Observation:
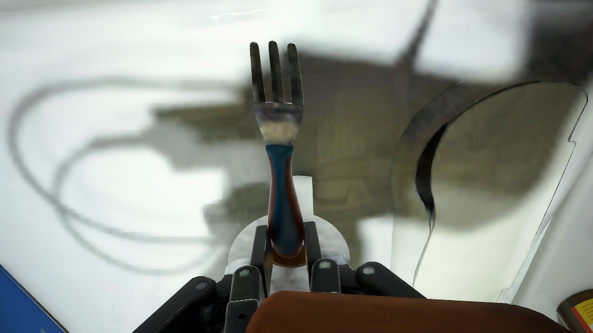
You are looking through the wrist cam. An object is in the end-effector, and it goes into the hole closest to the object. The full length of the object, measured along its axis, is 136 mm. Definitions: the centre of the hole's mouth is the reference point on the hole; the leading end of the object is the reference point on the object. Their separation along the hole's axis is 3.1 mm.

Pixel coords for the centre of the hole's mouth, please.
(288, 254)

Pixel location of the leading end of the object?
(288, 255)

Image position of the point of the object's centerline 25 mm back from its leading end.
(286, 230)

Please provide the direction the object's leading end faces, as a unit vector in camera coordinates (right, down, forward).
[0.02, 0.73, 0.69]

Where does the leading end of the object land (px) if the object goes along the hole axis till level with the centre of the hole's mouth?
(288, 259)

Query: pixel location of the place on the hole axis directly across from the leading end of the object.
(288, 251)

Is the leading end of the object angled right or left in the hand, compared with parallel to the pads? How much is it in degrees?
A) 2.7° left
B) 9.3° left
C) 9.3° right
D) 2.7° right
A

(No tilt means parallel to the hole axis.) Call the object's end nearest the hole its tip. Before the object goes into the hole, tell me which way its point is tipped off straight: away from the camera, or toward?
Away

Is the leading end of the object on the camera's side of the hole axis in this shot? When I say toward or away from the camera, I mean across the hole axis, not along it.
Yes

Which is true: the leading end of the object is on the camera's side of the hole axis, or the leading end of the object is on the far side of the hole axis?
Camera's side
